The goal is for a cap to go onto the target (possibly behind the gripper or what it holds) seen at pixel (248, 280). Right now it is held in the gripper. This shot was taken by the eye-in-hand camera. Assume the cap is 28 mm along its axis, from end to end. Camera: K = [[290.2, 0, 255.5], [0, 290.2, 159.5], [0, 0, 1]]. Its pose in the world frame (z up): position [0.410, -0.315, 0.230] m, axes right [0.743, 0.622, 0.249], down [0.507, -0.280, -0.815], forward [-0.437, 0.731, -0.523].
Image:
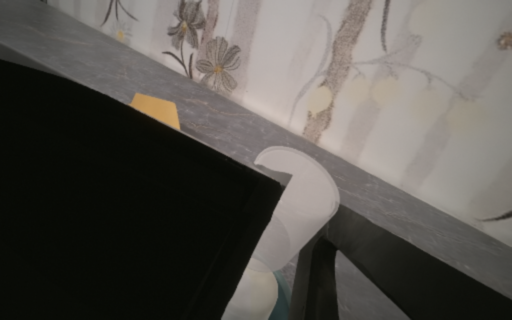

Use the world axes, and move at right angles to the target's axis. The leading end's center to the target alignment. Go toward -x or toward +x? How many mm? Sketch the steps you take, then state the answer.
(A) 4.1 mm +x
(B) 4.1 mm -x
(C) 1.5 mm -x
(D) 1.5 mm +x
Move to the right ≈ 2.7 mm, along [0.92, 0.40, 0.00]
Move further from the camera ≈ -4.0 mm, along [-0.40, 0.92, 0.00]
x: 2.7 × 0.92 + -4.0 × -0.4 = 4.1 mm
Final answer: A
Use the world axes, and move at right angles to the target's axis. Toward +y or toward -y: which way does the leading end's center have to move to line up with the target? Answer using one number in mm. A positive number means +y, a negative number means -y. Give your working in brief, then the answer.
Move to the right ≈ 2.7 mm, along [0.92, 0.40, 0.00]
Move further from the camera ≈ -4.0 mm, along [-0.40, 0.92, 0.00]
y: 2.7 × 0.4 + -4.0 × 0.92 = -2.6 mm
Final answer: -2.6
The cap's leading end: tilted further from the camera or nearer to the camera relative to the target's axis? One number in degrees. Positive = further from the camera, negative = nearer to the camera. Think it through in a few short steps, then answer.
Leading end at x=257, y=234
20 mm back along its center line: x=286, y=195
If it were straight, that would be at x=274, y=186
The difference has a component of 3.0 px nearer to the camera
At about 2.07 px/mm, that's 3.0 / 2.07 = 1.4 mm
Its rear end leans asin(1.4 / 20) = 4° that way, so its leading end points further from the camera
Final answer: +4
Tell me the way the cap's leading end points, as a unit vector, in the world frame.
[-0.21, -0.01, -0.98]
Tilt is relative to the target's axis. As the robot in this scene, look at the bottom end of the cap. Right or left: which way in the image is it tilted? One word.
left
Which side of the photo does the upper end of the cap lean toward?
The right.
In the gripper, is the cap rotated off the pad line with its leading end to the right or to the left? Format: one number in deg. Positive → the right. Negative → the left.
0
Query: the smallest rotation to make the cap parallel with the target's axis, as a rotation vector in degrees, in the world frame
[1, -12, 0]
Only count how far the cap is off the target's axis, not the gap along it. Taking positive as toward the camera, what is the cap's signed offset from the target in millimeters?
-4.0 mm
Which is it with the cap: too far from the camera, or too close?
Too far from the camera, 4.0 mm.
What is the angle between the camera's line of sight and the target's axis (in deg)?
37°
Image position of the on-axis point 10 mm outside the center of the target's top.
x=255, y=262
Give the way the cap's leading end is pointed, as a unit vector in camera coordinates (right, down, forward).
[-0.41, 0.69, 0.59]
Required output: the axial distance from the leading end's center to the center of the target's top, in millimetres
17.7 mm
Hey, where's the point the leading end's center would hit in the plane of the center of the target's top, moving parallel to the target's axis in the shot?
x=244, y=268
